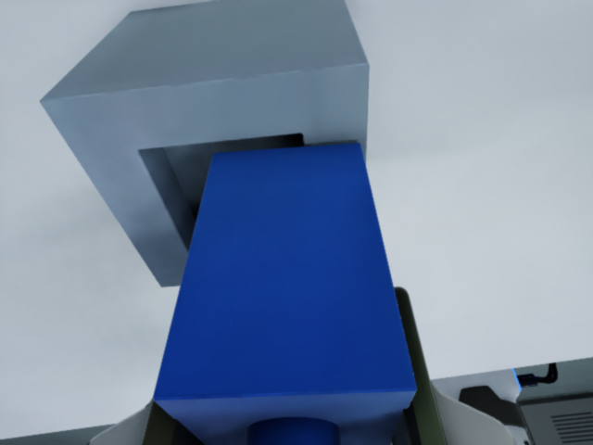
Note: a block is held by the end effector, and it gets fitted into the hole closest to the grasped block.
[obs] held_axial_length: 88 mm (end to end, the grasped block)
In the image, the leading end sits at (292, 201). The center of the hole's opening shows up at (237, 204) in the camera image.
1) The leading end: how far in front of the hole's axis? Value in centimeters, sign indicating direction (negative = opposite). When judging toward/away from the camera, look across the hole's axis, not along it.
0.5

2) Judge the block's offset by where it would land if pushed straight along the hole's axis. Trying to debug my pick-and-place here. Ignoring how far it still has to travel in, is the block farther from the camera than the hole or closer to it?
Closer

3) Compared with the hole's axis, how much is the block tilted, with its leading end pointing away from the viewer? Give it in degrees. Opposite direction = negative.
-1

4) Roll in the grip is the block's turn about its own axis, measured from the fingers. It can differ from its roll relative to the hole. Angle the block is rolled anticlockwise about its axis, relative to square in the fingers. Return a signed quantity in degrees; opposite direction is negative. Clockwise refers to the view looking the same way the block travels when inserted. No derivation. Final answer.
-1

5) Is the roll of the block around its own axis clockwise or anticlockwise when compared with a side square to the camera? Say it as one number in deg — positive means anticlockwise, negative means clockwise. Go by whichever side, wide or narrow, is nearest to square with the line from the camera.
5

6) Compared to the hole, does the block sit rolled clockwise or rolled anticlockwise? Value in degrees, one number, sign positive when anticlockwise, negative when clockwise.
-2

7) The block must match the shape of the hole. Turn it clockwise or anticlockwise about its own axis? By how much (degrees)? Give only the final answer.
anticlockwise, 2 degrees

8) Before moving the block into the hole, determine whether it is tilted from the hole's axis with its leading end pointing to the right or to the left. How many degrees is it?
0 degrees
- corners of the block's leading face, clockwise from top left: (212, 152), (361, 141), (354, 239), (240, 246)
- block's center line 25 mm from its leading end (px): (292, 259)
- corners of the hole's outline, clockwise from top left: (136, 149), (303, 132), (315, 245), (189, 255)
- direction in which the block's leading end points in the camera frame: [-0.01, -0.73, 0.68]
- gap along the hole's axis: 0.2 cm
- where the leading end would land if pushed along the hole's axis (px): (292, 197)
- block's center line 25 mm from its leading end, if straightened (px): (292, 258)
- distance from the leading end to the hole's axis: 1.9 cm
